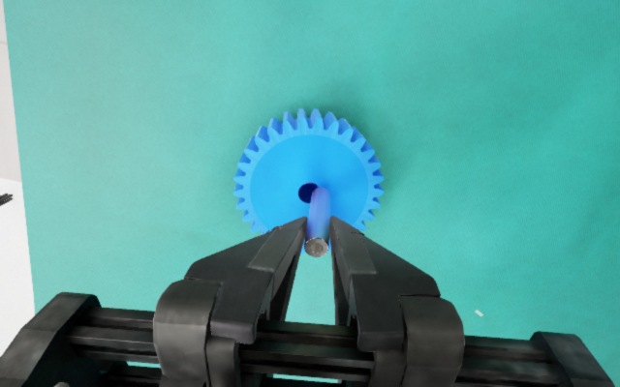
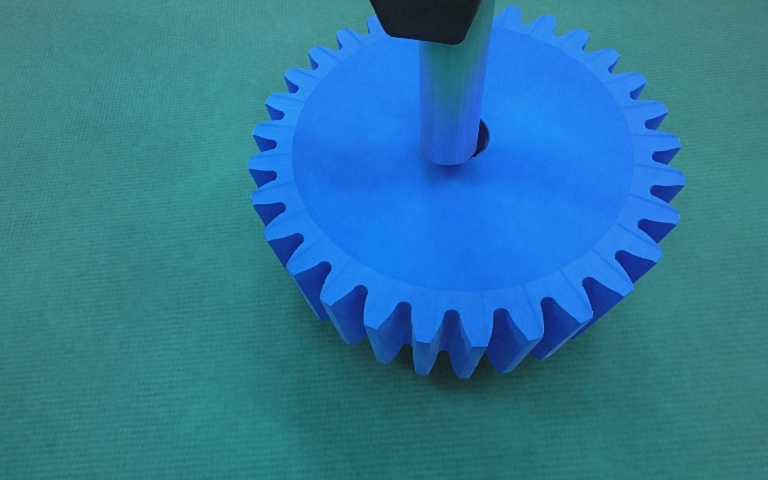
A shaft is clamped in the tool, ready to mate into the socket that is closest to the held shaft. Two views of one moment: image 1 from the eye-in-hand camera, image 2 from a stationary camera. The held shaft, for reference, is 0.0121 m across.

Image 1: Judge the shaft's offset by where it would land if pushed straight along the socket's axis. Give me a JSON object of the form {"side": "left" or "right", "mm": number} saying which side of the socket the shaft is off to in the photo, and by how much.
{"side": "right", "mm": 7.1}
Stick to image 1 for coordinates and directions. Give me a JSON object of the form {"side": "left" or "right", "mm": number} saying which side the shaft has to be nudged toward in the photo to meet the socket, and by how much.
{"side": "left", "mm": 7.1}
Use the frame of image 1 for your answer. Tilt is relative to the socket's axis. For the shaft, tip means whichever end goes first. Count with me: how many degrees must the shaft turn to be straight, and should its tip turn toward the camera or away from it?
2 degrees, away from the camera.
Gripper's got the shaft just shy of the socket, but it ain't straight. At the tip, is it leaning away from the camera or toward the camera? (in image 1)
Toward
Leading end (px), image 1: (321, 195)
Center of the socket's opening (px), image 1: (309, 193)
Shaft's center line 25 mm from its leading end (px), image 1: (319, 216)
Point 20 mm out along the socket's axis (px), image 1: (311, 207)
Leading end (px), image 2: (447, 146)
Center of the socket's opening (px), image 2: (456, 134)
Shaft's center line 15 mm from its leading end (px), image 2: (451, 86)
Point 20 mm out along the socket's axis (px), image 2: (464, 64)
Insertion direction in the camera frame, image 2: [0.07, 0.46, 0.89]
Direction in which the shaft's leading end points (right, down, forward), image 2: [0.07, 0.58, 0.81]
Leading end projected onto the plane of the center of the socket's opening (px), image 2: (446, 158)
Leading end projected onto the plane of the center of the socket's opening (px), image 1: (320, 192)
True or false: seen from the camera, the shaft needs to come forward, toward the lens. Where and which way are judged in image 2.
False
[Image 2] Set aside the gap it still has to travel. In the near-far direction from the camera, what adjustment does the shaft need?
Move it farther from the camera.
